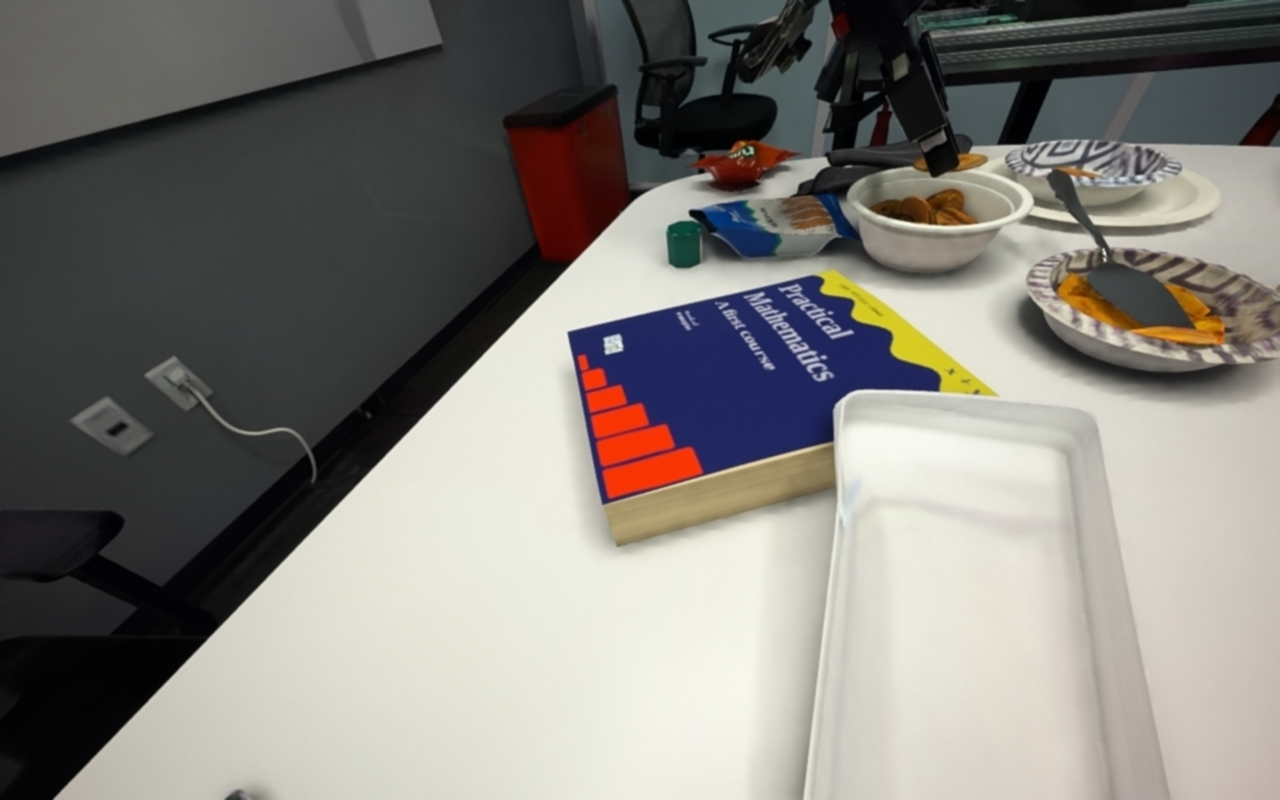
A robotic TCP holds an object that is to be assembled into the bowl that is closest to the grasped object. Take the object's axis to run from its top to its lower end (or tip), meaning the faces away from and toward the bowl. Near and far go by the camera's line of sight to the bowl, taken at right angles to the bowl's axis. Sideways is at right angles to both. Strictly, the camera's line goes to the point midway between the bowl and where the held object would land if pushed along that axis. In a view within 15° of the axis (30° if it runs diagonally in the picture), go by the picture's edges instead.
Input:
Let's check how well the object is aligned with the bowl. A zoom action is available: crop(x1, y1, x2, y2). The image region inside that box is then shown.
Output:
crop(750, 0, 1090, 340)
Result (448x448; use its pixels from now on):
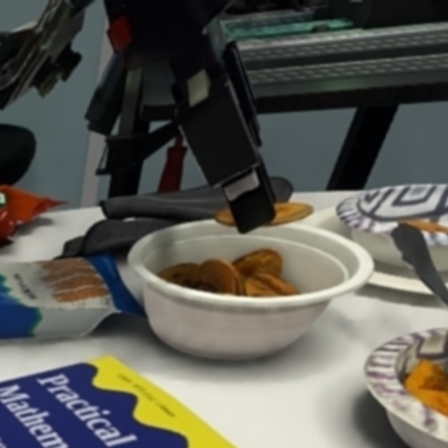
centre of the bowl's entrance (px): [243, 255]
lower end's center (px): [260, 218]
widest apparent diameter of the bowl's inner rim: 221 px
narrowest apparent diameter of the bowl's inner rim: 74 px
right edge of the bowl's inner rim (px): [361, 263]
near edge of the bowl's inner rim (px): [230, 295]
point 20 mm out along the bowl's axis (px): [252, 226]
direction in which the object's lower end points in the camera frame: [0.26, 0.68, 0.69]
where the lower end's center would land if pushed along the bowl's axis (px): [247, 260]

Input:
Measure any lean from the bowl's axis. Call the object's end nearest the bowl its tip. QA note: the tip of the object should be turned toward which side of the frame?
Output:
Left

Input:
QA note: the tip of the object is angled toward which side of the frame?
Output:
Right

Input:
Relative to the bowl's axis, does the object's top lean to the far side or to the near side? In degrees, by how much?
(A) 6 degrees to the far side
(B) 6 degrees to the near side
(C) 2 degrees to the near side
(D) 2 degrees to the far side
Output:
B

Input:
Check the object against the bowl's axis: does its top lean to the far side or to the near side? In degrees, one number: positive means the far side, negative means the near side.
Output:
-6

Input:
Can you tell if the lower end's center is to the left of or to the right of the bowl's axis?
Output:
right

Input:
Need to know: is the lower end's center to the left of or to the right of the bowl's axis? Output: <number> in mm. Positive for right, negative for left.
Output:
3.2

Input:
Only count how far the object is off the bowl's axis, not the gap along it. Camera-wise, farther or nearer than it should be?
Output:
Nearer

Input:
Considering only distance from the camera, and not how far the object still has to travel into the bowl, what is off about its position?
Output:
It is too close to the camera
